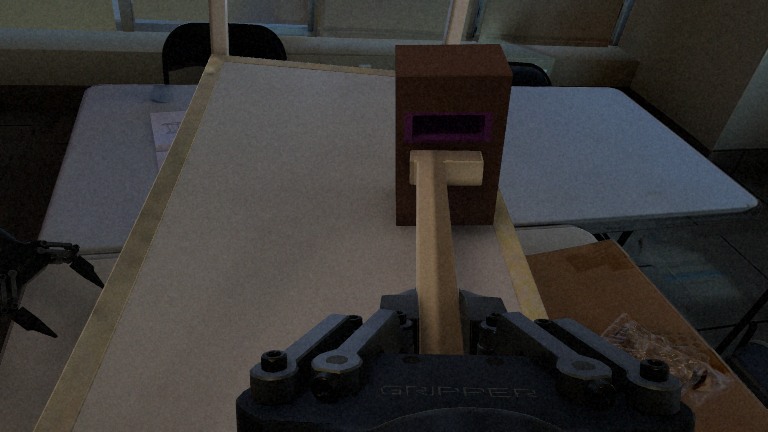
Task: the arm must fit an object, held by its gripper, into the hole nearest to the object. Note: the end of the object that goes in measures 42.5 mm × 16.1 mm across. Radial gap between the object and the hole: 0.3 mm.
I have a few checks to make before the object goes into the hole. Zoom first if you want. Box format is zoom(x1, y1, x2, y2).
zoom(220, 0, 560, 340)
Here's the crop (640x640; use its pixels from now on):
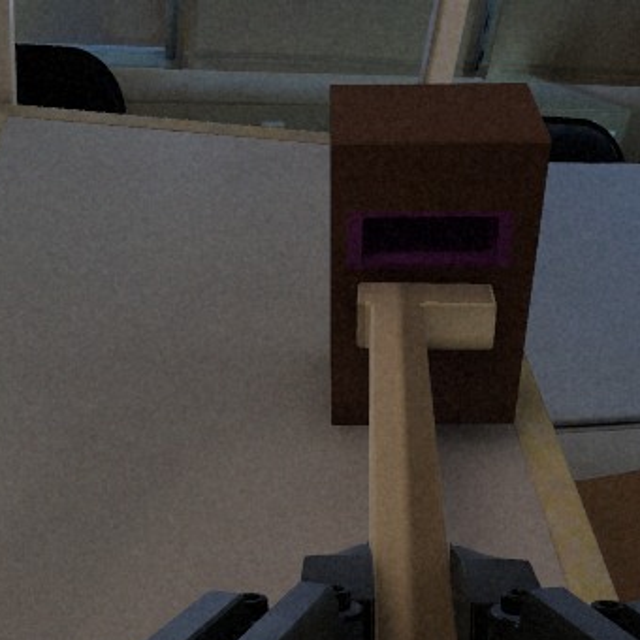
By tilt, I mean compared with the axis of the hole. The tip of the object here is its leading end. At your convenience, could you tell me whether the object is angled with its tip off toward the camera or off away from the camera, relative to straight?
Away
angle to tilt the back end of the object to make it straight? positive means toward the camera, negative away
-7.5°
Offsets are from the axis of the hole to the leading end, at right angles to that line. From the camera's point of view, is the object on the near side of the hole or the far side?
The far side.
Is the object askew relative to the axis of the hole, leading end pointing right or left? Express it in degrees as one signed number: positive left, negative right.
-1.0
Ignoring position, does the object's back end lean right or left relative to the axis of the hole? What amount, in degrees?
1.0° left
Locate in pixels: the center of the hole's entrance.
[429, 240]
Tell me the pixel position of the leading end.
[423, 304]
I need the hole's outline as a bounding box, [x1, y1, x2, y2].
[361, 216, 500, 263]
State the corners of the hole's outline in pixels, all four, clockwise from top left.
[362, 217], [500, 216], [495, 262], [361, 263]
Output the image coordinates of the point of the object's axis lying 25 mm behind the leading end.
[427, 340]
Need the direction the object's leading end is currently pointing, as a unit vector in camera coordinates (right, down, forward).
[0.05, -0.51, 0.86]
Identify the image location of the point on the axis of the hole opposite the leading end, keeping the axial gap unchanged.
[432, 256]
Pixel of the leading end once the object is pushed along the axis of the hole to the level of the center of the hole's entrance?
[421, 287]
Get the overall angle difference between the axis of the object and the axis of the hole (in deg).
7.5
